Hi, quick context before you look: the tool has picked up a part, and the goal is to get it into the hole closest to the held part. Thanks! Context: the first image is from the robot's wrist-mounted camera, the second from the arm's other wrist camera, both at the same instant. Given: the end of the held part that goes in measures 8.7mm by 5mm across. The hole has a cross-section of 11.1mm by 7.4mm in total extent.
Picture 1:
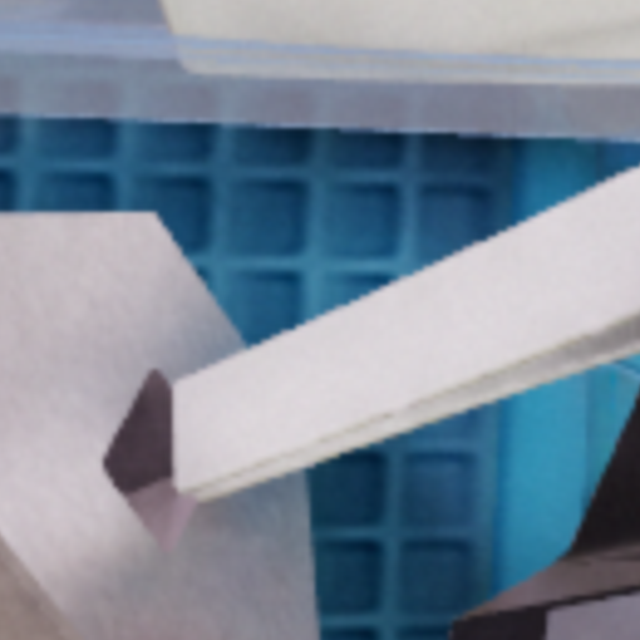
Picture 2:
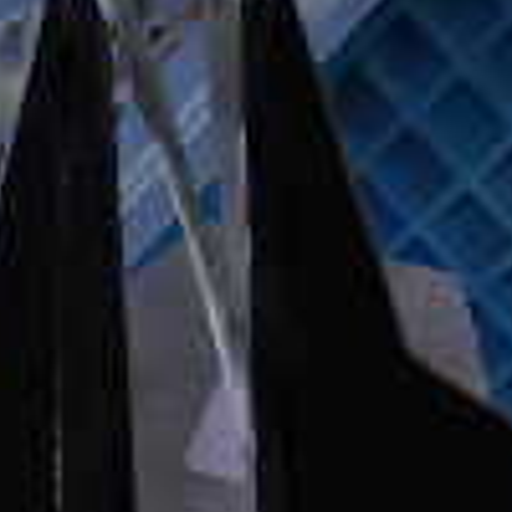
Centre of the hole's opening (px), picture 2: (257, 417)
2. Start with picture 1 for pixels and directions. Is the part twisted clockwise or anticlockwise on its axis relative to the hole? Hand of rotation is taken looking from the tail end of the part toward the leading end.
Anticlockwise
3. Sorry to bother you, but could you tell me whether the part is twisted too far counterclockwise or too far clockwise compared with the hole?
Counterclockwise
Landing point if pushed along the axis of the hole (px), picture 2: (254, 415)
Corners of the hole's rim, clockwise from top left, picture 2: (235, 343), (333, 368), (281, 494), (180, 466)
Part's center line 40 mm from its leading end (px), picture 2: (181, 25)
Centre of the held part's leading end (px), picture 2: (252, 397)
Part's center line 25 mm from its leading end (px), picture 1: (541, 300)
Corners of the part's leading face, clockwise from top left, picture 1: (172, 378), (204, 393), (207, 505), (174, 491)
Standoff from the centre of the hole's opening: 2 mm
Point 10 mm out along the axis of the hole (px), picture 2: (249, 333)
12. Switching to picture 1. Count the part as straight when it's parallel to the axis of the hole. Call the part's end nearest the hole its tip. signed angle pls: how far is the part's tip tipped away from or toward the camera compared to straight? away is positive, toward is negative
+4°
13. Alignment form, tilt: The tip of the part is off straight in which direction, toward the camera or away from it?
The tip is off straight by 4° away from the camera.
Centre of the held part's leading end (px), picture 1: (189, 441)
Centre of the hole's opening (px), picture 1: (161, 458)
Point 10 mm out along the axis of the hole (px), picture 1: (301, 399)
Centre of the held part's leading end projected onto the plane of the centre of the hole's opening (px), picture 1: (159, 454)
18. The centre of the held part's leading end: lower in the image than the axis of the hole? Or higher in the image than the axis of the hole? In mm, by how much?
0 mm
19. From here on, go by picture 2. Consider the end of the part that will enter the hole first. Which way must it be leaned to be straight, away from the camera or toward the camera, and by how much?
Toward the camera, 4°
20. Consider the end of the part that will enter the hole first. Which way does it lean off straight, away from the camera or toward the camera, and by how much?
Away from the camera, 4°
